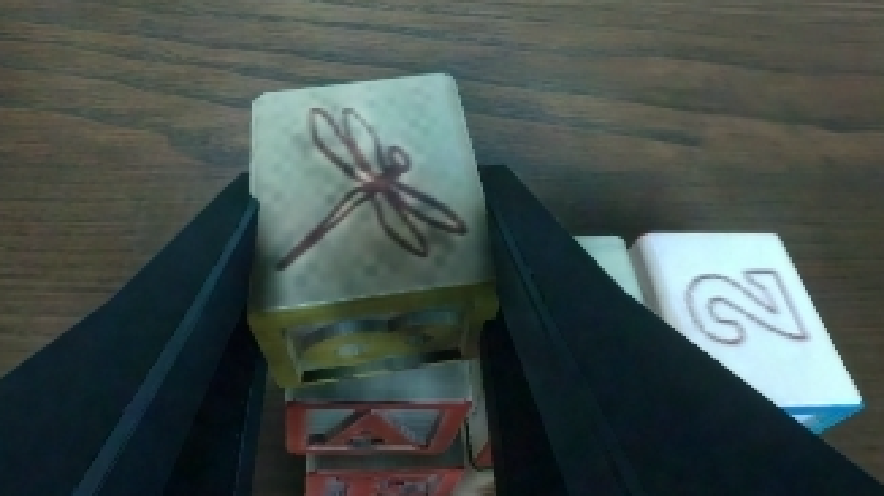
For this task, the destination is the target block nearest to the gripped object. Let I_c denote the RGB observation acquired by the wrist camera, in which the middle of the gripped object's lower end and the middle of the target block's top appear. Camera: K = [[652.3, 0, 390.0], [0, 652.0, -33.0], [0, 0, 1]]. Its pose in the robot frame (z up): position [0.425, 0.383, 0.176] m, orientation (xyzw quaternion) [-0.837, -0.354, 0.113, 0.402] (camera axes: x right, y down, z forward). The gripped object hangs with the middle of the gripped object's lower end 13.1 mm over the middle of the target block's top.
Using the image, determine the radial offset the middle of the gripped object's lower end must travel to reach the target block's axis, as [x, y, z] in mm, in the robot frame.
[1.7, 1.7, 0.0]
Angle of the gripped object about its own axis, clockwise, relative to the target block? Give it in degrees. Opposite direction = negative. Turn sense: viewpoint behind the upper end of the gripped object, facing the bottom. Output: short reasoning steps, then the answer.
Across its bottom, its midline runs from (279, 281) to (462, 256)
Matched to the target block, that would run from (280, 271) to (463, 266)
So it's rolled about 6° anticlockwise
Answer: -6
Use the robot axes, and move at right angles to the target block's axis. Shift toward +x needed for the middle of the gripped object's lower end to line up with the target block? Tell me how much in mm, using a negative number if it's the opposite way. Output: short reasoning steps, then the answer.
Move to the right ≈ 2.3 mm, along [0.83, 0.55, 0.00]
Move away from the viewer ≈ 0.5 mm, along [-0.55, 0.83, 0.00]
x: 2.3 × 0.83 + 0.5 × -0.55 = 1.6 mm
Answer: 1.6
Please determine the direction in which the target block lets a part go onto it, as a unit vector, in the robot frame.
[0.00, 0.00, -1.00]
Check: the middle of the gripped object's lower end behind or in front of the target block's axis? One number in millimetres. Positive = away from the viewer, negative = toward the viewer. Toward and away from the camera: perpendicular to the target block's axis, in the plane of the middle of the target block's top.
-0.5
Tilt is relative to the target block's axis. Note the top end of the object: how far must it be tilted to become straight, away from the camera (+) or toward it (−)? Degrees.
4°
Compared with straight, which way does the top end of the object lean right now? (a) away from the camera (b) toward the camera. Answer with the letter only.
b
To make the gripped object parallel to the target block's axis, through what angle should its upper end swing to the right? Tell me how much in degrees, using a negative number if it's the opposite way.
6
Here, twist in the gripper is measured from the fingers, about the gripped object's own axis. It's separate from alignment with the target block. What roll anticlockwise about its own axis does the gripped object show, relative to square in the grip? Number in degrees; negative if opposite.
7
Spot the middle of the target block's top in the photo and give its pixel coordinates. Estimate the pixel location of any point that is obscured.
(379, 303)
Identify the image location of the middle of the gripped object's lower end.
(372, 268)
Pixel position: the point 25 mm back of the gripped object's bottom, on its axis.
(366, 193)
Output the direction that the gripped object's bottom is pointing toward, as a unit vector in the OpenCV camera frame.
[0.01, 0.72, 0.69]
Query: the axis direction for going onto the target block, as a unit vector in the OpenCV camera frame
[-0.10, 0.75, 0.65]
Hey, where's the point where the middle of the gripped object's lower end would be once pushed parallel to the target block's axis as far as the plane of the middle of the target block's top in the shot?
(366, 302)
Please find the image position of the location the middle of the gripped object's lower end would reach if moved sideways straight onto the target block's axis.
(386, 269)
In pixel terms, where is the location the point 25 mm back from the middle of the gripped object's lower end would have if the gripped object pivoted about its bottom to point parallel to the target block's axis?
(386, 185)
